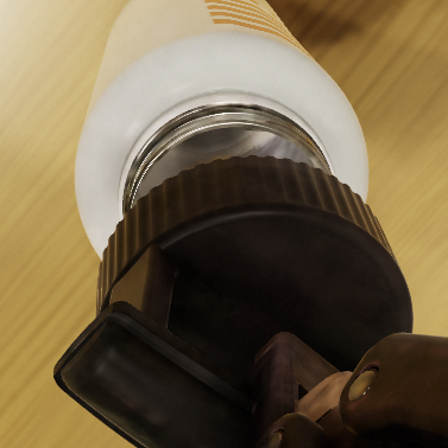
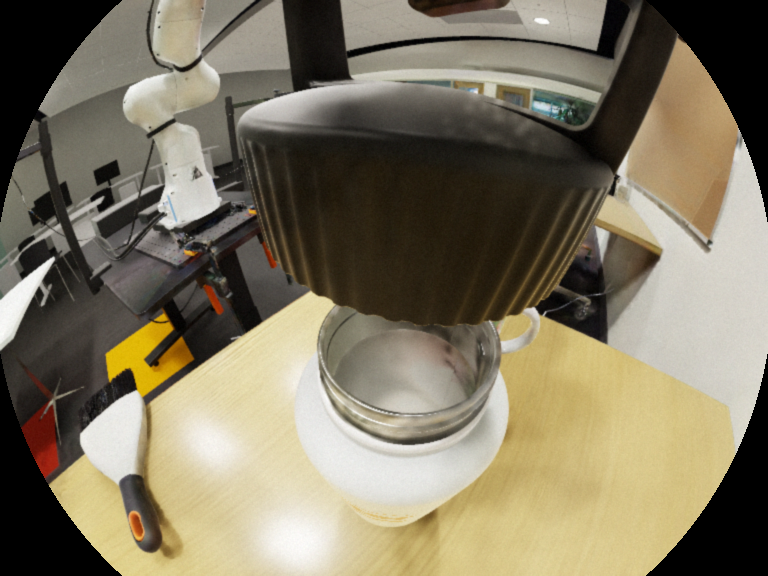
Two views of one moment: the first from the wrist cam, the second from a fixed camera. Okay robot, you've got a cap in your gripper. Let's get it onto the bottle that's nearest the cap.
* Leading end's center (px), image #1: (245, 287)
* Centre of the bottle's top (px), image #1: (234, 227)
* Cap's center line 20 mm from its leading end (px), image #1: (255, 339)
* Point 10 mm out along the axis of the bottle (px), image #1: (236, 240)
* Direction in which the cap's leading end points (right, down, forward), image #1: [-0.11, -0.59, 0.80]
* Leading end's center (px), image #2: (419, 202)
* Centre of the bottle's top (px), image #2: (410, 332)
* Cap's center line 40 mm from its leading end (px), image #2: (438, 16)
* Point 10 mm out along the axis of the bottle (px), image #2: (412, 308)
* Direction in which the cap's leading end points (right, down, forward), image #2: [-0.04, 0.68, 0.73]
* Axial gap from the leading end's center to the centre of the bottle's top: 41.0 mm
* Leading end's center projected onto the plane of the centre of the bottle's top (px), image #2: (409, 332)
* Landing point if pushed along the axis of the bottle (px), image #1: (233, 226)
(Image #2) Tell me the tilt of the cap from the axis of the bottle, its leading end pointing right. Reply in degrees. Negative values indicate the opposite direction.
-4
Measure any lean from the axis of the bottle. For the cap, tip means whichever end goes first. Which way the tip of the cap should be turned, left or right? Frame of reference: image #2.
It should be turned to the right.
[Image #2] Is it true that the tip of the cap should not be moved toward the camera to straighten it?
No
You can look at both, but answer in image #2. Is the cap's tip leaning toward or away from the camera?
It's leaning away from the camera.
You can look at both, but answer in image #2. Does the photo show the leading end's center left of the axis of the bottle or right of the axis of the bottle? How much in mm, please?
Left, 0.3 mm
